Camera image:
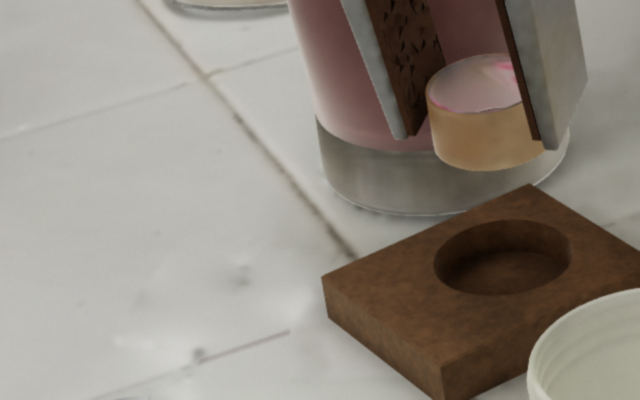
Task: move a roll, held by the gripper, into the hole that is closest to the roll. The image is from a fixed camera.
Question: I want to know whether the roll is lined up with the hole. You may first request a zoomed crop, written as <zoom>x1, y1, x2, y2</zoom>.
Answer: <zoom>260, 0, 640, 380</zoom>
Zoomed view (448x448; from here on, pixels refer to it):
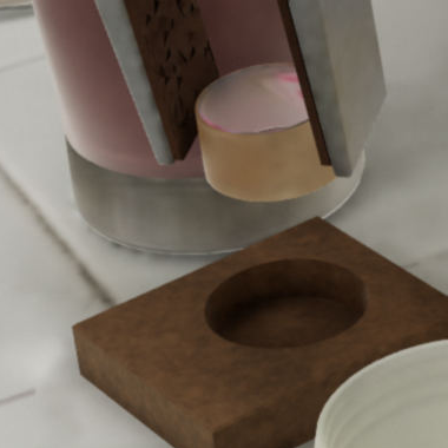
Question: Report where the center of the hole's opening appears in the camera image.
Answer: (287, 302)
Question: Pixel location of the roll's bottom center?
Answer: (278, 161)
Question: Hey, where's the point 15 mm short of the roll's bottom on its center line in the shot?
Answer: (268, 102)
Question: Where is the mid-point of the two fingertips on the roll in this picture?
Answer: (271, 127)
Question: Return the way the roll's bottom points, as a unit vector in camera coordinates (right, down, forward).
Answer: [0.18, 0.83, 0.53]
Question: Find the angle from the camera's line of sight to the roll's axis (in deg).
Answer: 58°
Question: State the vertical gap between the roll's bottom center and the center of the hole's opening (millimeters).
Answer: 33.4 mm
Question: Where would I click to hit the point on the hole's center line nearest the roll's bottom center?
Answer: (270, 171)
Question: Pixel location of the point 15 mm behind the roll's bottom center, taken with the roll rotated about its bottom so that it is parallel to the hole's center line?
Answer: (270, 100)
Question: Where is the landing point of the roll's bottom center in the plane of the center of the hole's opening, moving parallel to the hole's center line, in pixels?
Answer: (295, 292)
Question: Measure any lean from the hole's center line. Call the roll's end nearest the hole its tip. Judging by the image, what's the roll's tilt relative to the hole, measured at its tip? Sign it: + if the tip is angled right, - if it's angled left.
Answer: 2°
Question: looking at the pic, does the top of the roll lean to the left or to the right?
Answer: left
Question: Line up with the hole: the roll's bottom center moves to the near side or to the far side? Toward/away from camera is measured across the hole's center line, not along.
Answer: Near side
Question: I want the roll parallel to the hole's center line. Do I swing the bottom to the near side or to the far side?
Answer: Near side
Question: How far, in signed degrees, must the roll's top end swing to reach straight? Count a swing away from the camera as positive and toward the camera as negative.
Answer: +3°
